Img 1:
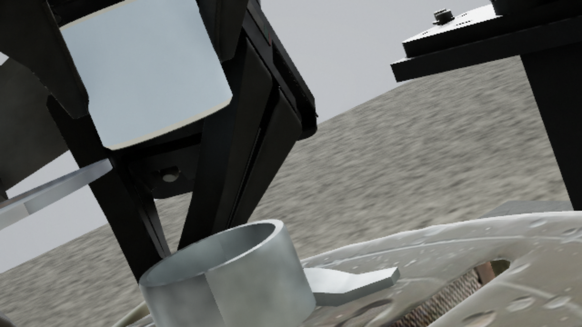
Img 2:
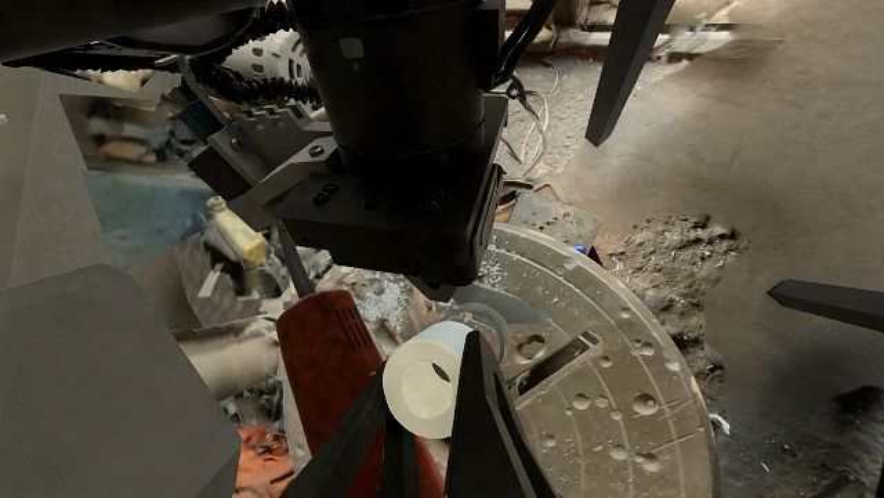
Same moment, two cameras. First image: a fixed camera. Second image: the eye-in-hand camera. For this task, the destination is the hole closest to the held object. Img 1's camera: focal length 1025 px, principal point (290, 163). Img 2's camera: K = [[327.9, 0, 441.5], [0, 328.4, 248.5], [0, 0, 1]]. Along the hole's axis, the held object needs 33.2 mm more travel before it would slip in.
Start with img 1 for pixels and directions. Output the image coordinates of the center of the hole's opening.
(211, 251)
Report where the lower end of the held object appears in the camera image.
(170, 126)
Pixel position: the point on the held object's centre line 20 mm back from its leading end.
(140, 51)
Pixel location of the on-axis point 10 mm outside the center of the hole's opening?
(196, 215)
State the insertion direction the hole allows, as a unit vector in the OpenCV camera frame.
[0.36, 0.92, 0.16]
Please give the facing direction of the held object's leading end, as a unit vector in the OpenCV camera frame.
[0.36, 0.92, 0.16]
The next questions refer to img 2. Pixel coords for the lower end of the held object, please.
(452, 359)
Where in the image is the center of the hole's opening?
(467, 345)
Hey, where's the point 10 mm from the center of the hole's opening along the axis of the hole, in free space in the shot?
(462, 350)
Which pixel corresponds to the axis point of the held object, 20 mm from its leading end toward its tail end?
(437, 376)
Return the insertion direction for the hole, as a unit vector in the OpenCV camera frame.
[0.33, 0.00, 0.94]
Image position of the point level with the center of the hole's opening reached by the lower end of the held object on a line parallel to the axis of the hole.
(471, 340)
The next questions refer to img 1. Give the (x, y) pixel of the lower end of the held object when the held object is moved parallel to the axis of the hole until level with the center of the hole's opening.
(220, 246)
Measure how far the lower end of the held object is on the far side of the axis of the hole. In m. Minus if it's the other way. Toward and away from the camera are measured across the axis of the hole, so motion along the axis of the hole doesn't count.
0.0023
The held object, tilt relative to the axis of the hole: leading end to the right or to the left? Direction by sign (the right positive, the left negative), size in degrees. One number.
-0.4
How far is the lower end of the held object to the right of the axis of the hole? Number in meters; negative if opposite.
0.0026
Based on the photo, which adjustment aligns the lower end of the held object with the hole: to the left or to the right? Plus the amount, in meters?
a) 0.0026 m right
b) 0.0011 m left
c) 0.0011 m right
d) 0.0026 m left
d
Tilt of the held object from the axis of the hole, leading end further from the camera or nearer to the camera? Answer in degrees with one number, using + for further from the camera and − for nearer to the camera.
-0.1
